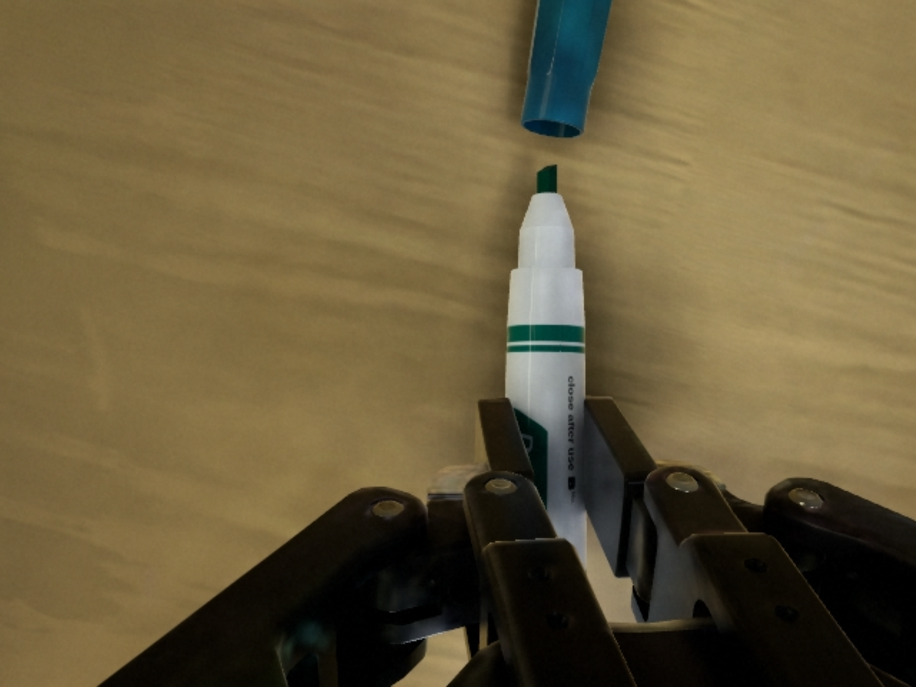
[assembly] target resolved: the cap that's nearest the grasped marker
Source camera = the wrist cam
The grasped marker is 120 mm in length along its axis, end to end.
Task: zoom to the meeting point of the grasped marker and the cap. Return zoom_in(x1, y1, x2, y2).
zoom_in(440, 80, 630, 270)
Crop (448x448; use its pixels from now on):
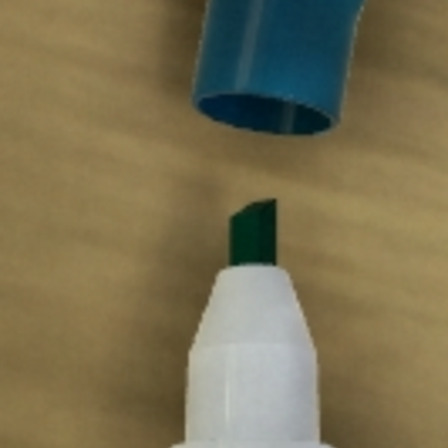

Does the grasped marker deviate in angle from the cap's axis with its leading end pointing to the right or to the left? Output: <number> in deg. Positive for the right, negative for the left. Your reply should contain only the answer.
-9

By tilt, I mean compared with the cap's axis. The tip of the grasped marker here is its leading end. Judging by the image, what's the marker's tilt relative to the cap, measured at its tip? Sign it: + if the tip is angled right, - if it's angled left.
-9°

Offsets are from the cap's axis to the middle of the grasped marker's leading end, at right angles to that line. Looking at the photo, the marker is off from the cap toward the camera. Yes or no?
Yes

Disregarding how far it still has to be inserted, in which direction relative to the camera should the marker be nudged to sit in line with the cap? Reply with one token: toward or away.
away

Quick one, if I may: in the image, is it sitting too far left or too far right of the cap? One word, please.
right

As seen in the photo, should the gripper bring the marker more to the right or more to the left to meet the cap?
It should bring it more to the left.

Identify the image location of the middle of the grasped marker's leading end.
(257, 196)

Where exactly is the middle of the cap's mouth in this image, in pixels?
(264, 114)

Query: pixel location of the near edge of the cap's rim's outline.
(267, 96)

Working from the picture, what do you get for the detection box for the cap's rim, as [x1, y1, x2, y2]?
[197, 93, 331, 134]

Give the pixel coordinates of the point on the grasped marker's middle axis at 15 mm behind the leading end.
(256, 352)

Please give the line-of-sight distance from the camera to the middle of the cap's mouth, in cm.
18.5 cm

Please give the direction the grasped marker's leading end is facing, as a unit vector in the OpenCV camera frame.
[0.02, -1.00, 0.06]

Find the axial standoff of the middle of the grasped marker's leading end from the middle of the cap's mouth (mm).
8.4

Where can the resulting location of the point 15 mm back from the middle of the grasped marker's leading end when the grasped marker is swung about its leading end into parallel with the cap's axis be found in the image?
(230, 352)

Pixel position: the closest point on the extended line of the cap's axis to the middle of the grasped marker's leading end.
(249, 201)

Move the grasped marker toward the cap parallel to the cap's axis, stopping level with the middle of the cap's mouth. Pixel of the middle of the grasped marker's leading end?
(273, 108)
